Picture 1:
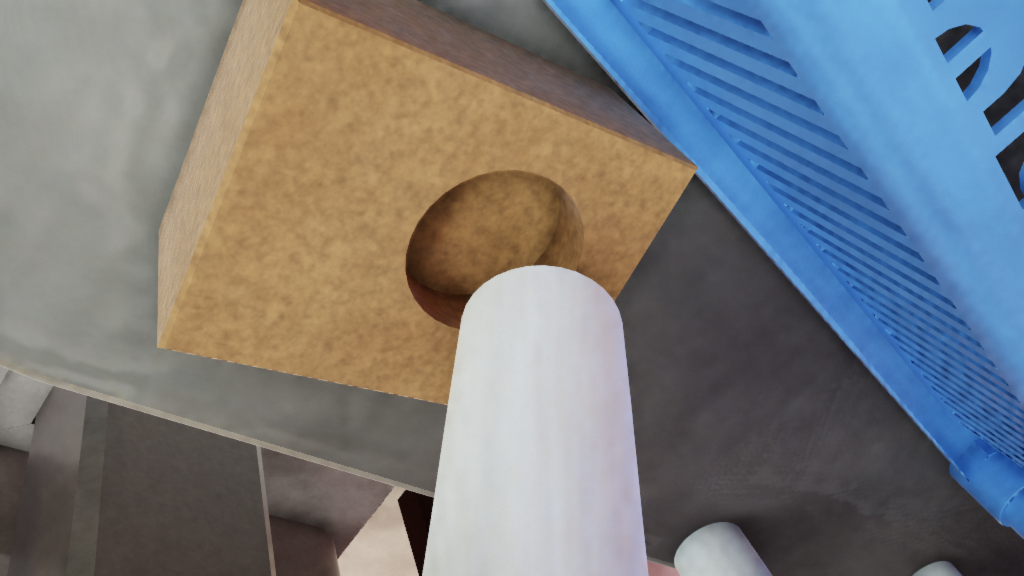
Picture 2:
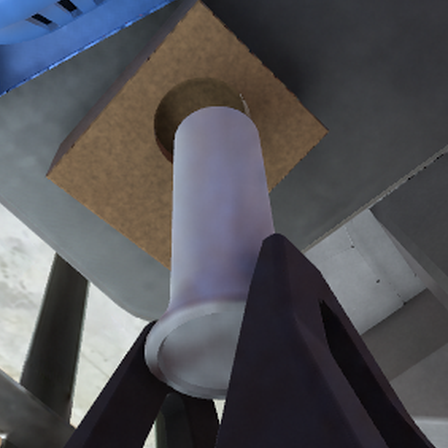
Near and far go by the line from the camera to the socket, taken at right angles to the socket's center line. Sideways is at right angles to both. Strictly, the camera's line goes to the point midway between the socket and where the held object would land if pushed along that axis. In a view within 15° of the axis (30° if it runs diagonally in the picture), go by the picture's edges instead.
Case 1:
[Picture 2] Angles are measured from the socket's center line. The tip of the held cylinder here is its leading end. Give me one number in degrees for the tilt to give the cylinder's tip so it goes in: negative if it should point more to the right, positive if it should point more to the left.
+11°
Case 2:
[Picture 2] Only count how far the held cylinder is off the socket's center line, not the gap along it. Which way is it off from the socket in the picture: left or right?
Right
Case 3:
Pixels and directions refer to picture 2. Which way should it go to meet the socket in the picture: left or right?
Left
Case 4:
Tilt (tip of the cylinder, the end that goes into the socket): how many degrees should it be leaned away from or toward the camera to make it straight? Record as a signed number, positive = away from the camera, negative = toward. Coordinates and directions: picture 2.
18°
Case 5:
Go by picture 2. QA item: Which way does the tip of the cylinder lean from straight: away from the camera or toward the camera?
The tip leans 18° toward the camera.
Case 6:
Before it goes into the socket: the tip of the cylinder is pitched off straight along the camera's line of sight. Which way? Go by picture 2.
Toward the lens
